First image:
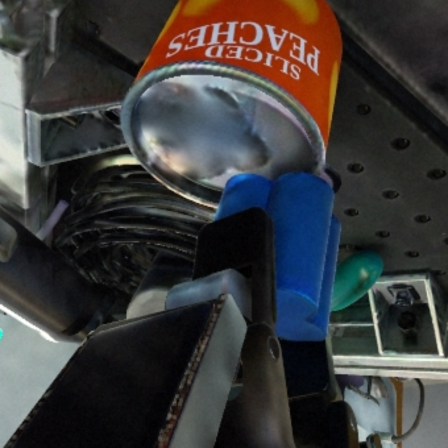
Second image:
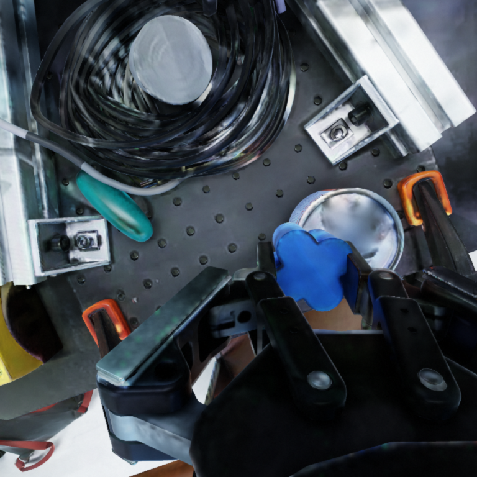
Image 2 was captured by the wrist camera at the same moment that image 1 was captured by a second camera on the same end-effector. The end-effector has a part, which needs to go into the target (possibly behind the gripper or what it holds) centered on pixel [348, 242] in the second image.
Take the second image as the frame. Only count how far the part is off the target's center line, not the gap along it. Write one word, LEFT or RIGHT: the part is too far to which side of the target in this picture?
LEFT
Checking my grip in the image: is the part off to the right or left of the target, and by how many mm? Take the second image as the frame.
Left, 29.3 mm
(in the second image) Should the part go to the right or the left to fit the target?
It should go to the right.
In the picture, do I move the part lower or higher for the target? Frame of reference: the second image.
Move it higher in the picture.
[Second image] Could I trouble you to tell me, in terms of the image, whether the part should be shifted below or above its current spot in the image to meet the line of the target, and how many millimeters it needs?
Above, 8.3 mm
